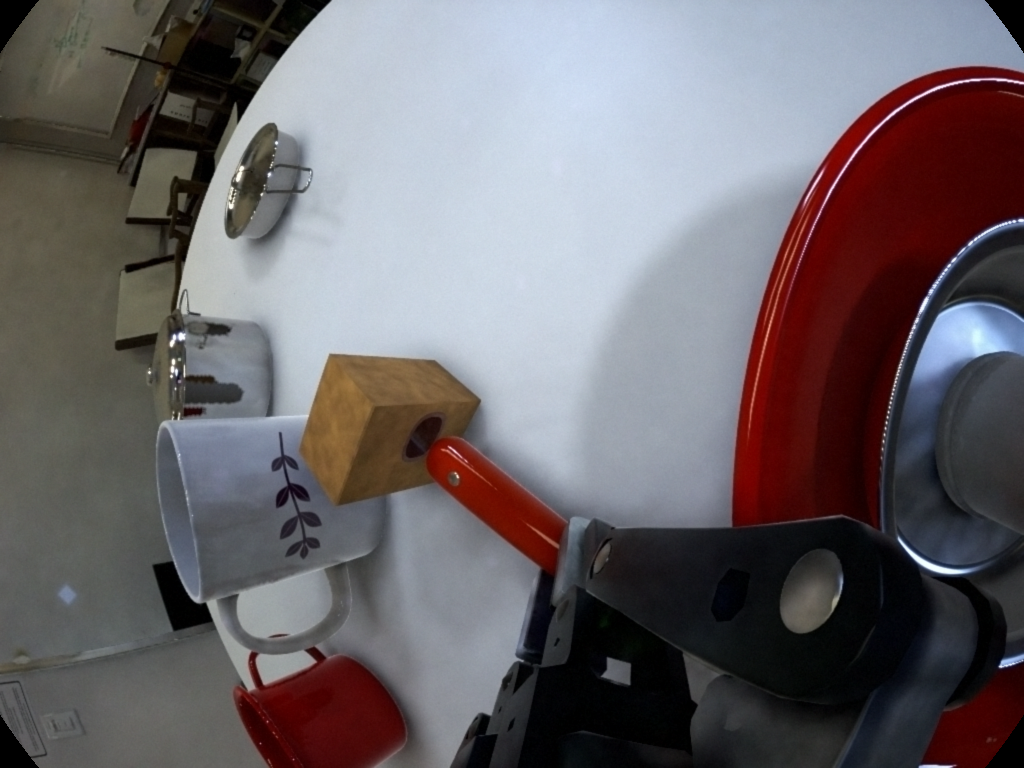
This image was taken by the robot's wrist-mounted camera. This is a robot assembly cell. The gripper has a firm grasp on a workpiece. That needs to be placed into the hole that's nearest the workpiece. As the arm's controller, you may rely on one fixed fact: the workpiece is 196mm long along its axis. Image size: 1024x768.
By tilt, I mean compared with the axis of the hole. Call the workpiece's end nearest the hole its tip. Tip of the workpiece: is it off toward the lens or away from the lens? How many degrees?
Away from the lens, 3.7°
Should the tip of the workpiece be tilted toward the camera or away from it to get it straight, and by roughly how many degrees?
Toward the camera, 3.7°
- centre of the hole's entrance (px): (423, 437)
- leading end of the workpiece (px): (434, 448)
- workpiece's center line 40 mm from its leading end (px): (518, 516)
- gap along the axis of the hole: 6 mm
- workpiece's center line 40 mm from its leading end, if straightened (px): (513, 525)
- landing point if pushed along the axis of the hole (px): (424, 437)
